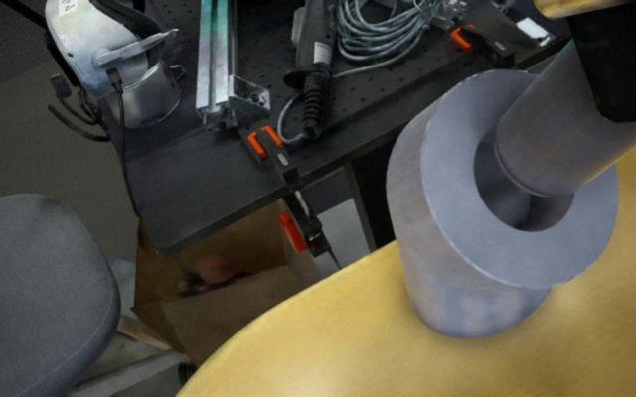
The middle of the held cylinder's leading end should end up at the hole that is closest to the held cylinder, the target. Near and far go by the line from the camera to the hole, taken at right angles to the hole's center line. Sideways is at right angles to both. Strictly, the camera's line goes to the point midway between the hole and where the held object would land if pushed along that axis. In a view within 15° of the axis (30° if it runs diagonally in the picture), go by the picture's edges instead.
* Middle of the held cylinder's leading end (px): [535, 156]
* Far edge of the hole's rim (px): [568, 155]
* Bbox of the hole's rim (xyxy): [473, 119, 575, 231]
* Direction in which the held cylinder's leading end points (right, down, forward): [-0.22, 0.42, 0.88]
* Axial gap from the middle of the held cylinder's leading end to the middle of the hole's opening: 5.0 mm
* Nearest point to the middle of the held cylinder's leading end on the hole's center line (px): [536, 169]
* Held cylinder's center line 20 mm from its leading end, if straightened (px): [585, 134]
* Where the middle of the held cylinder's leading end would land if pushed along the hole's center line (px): [524, 161]

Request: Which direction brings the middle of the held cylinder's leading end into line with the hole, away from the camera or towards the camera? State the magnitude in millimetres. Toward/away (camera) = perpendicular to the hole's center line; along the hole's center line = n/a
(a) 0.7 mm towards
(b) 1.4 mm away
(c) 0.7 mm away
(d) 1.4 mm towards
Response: d

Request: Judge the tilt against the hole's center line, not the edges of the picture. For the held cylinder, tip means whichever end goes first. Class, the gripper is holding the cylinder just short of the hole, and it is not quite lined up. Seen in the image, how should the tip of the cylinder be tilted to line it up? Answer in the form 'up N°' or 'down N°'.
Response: up 13°

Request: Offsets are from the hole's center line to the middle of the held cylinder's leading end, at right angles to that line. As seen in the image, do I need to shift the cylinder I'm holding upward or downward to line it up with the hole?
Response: downward
